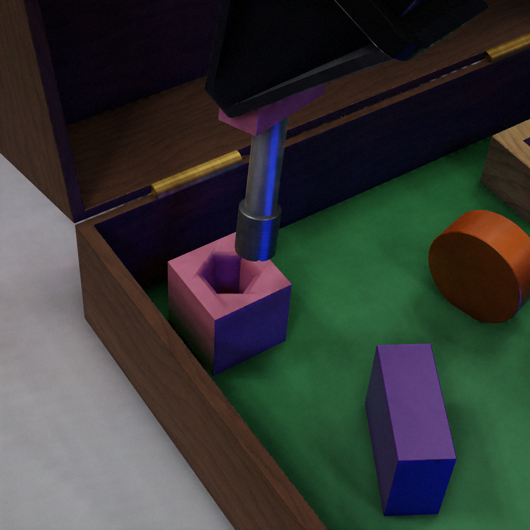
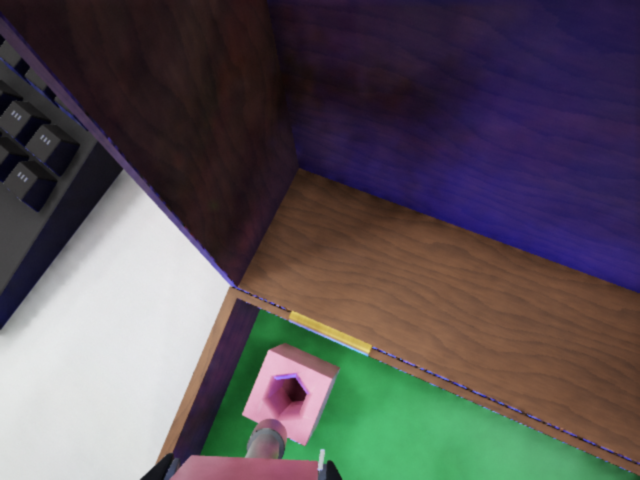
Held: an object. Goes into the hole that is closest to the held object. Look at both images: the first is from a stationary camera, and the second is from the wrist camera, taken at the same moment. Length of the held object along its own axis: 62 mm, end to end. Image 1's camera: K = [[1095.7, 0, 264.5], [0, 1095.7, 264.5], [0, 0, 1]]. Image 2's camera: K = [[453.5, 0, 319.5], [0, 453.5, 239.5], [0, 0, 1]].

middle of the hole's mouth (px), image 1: [229, 272]
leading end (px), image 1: [255, 249]
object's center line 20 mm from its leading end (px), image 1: [262, 188]
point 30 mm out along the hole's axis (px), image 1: [232, 196]
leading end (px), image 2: [269, 436]
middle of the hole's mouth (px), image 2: [286, 397]
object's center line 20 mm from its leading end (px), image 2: [263, 454]
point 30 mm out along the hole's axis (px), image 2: [263, 419]
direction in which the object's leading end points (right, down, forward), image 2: [-0.02, 0.18, 0.98]
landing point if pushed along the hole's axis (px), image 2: [281, 422]
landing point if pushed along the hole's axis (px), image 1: [252, 290]
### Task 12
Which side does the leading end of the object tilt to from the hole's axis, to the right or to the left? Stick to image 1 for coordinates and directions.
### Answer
left
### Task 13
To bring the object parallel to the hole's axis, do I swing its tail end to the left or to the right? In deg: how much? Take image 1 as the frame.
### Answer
2.6° left
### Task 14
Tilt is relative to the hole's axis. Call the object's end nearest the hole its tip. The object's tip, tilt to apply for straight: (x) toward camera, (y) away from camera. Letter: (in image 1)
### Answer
y
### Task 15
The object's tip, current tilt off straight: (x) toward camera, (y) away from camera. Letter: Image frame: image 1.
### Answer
x
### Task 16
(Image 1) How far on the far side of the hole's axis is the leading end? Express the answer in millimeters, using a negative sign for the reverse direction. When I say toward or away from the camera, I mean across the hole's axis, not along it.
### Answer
-6
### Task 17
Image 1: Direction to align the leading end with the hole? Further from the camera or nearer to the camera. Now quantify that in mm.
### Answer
6 mm further
